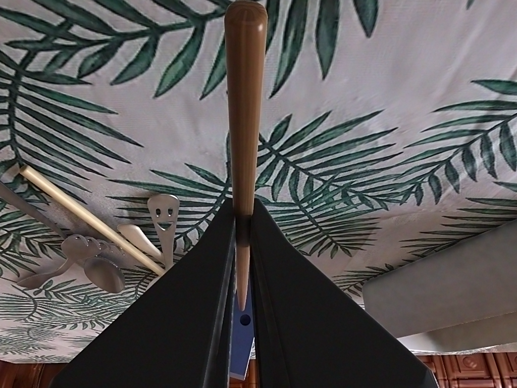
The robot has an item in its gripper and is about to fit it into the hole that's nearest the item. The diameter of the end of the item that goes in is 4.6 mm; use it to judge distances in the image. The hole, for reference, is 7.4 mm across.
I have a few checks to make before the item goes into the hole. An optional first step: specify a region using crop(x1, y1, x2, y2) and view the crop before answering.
crop(200, 260, 300, 360)
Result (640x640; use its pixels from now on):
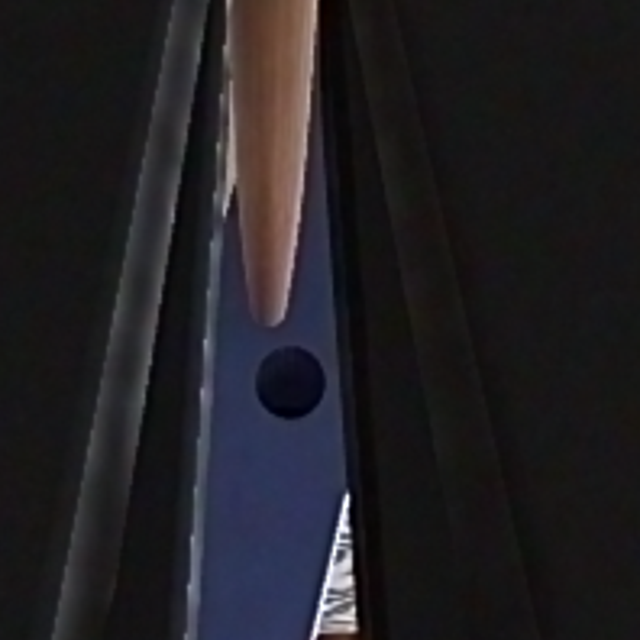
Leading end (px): (268, 310)
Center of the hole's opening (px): (290, 382)
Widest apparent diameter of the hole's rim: 74 px
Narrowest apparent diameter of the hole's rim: 71 px
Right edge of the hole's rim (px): (325, 382)
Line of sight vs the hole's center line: 12°
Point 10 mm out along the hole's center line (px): (292, 359)
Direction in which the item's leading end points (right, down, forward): [-0.04, 0.46, 0.89]
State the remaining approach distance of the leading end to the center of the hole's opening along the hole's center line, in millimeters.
Hard to tell from nearly end-on: roughly 0 to 18 mm. A side view would help.
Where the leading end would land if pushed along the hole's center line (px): (267, 322)
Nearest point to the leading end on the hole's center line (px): (291, 371)
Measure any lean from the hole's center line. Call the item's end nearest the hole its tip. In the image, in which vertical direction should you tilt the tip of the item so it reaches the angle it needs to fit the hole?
Down
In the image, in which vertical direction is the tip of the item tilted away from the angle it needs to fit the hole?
Up
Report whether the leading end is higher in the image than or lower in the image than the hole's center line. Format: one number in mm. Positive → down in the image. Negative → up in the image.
-6
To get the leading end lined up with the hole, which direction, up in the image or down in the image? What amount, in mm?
Down, 6 mm
